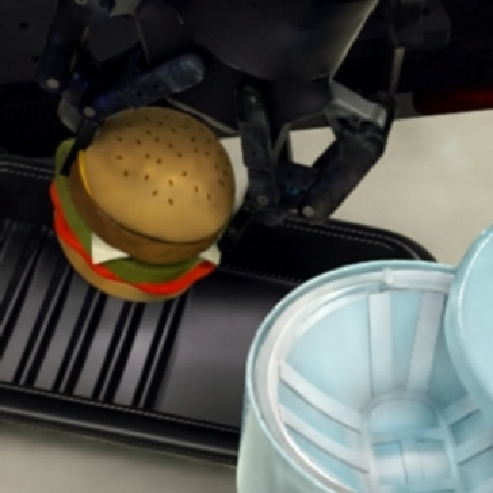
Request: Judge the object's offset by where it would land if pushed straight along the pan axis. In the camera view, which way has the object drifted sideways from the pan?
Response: To the left
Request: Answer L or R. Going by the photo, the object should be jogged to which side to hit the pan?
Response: R
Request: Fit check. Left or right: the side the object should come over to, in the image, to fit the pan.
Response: Right
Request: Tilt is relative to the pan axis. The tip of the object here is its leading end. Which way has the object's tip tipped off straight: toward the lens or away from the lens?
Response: Away from the lens, by 8.1°.
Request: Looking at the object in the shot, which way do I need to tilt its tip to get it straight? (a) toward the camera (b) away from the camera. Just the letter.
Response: a
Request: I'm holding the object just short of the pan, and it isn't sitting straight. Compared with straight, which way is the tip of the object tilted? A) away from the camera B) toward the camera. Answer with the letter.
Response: A
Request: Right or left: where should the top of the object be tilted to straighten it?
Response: left
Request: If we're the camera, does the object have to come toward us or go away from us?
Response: toward us
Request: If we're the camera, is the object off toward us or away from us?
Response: away from us
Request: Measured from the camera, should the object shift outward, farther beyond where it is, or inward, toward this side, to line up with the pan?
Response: Inward
